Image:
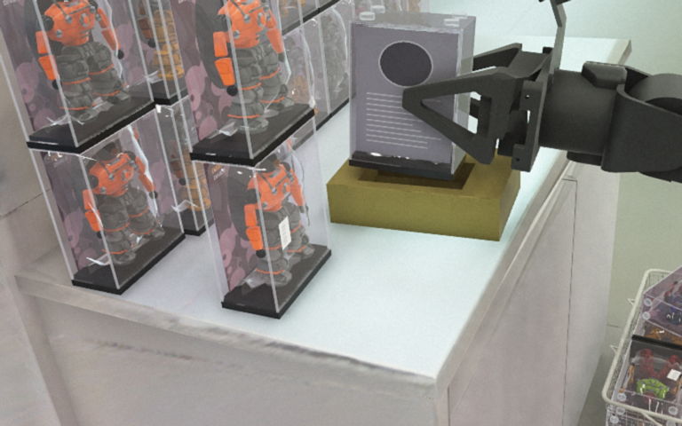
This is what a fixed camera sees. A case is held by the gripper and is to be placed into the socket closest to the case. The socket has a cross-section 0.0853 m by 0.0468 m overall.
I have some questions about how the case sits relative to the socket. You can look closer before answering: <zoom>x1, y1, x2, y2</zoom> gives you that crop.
<zoom>290, 0, 540, 250</zoom>
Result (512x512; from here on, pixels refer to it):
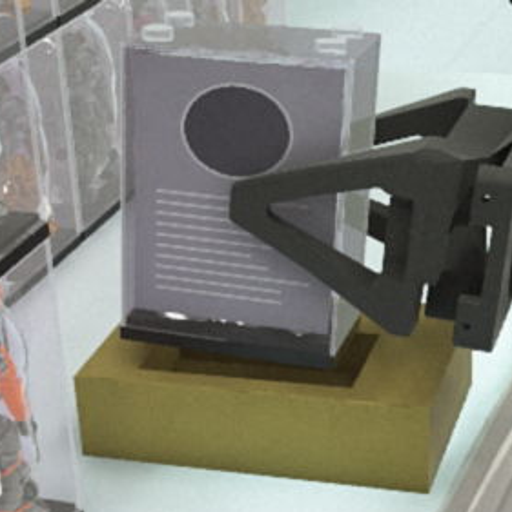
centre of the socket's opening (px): x=259, y=351
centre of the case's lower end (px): x=241, y=331
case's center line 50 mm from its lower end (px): x=245, y=210
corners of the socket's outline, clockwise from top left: x=176, y=319, x=380, y=334, x=351, y=388, x=137, y=368
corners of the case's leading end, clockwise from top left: x=159, y=297, x=360, y=324, x=332, y=370, x=120, y=338
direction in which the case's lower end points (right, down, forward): [0.01, 0.89, 0.46]
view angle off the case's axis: 67 degrees
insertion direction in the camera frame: [0.10, 0.87, 0.48]
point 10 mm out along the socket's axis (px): x=258, y=328
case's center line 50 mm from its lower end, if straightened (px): x=234, y=212
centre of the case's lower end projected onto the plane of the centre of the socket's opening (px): x=242, y=347
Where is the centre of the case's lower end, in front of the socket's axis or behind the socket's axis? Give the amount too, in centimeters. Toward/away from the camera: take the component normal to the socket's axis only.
behind, 0.45 cm
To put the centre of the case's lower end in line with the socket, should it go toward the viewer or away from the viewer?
toward
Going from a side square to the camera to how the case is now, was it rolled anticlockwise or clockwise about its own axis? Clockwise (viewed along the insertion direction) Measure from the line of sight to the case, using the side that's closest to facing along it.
clockwise
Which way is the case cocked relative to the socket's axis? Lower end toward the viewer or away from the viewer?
toward
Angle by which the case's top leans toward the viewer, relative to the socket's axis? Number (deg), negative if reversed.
-2
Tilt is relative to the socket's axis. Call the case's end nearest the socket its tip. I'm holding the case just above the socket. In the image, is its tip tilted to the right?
No
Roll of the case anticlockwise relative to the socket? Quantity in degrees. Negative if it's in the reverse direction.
1
